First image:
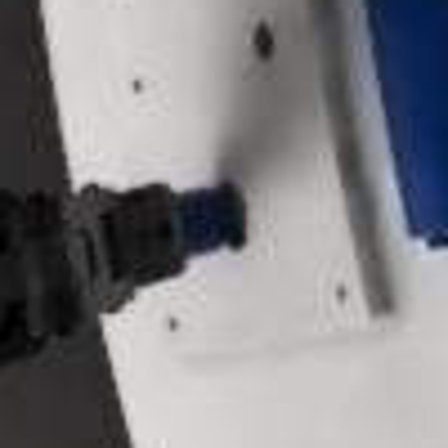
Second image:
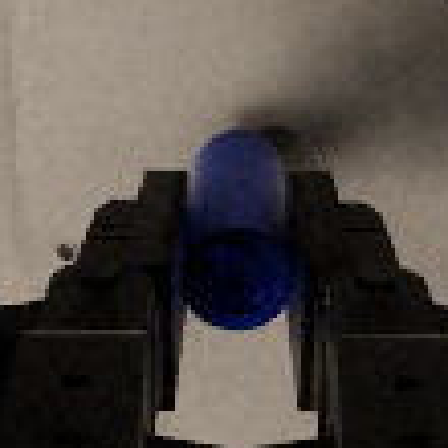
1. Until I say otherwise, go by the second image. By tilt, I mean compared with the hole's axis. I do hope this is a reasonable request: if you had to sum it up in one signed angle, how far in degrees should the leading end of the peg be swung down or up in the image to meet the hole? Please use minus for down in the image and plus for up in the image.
+2°

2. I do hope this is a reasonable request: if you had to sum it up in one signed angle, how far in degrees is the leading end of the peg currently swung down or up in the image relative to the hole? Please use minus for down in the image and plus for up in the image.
-2°

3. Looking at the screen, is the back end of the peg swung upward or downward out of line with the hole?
upward

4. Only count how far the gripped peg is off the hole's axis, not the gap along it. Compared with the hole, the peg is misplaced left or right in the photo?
Left

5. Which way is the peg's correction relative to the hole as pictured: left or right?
Right

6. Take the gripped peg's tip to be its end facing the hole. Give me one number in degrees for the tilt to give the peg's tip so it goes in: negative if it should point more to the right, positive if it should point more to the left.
-15°

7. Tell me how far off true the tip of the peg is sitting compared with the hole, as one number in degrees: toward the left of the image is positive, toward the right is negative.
15°
